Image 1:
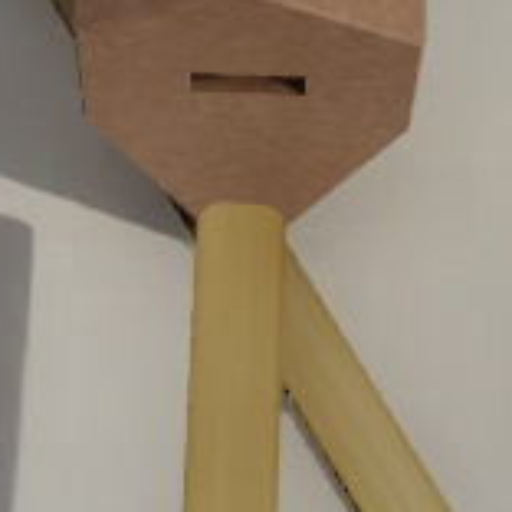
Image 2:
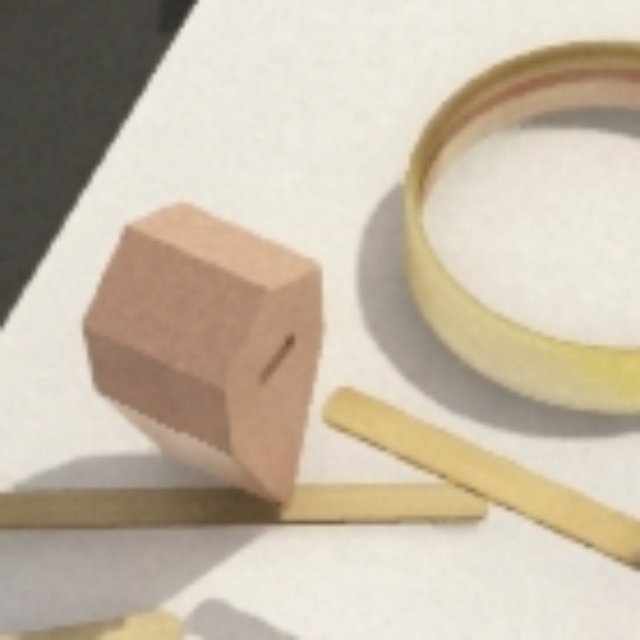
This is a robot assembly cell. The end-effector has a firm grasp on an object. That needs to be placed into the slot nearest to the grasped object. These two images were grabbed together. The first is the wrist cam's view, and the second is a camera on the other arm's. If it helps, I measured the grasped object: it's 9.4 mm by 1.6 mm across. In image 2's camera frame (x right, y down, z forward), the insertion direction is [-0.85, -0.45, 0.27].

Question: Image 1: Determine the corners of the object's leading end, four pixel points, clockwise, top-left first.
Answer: (200,201), (284,205), (283,211), (199,207)
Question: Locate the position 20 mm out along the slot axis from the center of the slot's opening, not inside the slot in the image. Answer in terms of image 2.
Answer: (365,401)
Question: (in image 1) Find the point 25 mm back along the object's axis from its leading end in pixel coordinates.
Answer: (232,437)
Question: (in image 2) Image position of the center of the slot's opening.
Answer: (276,360)
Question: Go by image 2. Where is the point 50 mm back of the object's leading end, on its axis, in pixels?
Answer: (554,506)
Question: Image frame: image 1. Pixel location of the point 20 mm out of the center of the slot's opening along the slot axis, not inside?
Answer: (239,264)
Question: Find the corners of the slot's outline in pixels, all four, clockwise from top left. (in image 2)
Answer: (292,331), (293,346), (260,389), (259,374)
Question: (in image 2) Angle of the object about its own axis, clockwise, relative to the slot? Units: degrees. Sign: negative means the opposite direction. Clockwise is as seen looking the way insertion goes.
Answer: 2
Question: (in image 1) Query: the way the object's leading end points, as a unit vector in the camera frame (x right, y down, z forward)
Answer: [0.06, -0.93, 0.37]
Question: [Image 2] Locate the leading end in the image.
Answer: (328,401)
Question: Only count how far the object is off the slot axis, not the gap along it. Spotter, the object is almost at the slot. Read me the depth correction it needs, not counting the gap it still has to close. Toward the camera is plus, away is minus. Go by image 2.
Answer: +4.4 mm
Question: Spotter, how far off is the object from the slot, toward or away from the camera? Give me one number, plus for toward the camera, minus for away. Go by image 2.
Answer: -4.4 mm
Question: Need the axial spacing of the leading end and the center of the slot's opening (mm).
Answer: 11.5 mm
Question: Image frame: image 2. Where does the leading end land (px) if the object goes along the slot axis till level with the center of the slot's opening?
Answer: (278,377)
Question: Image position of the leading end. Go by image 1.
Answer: (242,206)
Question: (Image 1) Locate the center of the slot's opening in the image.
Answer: (247,84)
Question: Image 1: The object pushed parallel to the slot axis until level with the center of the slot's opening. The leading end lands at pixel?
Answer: (246,105)
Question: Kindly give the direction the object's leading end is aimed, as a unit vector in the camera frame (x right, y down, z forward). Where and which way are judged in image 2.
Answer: [-0.85, -0.45, 0.27]
